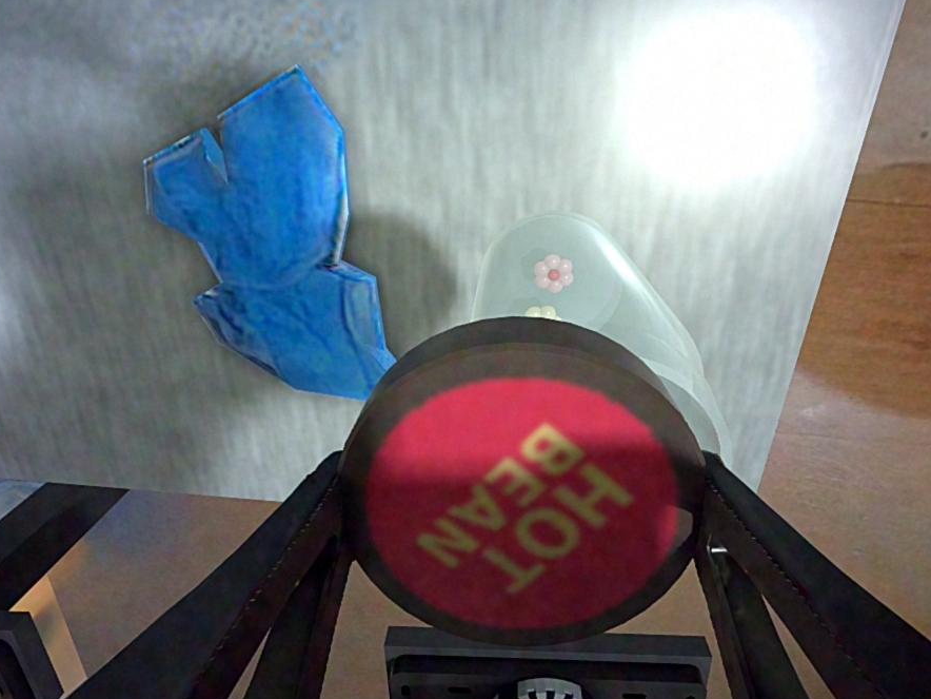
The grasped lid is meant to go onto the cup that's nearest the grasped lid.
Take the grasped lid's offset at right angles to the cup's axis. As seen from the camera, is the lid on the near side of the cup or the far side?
near
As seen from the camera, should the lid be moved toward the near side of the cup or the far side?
far
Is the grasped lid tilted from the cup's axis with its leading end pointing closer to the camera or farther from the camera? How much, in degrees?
Farther, 1°
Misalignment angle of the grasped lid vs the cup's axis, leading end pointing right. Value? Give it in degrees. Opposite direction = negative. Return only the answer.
-1
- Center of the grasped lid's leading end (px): (518, 469)
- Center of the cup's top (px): (597, 469)
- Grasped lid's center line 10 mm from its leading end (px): (519, 507)
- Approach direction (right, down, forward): [0.04, -0.30, 0.95]
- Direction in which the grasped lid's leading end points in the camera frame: [0.03, -0.28, 0.96]
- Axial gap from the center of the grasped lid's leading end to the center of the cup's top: 6.0 mm
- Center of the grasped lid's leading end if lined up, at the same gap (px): (603, 490)
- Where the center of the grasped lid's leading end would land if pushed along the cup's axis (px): (518, 449)
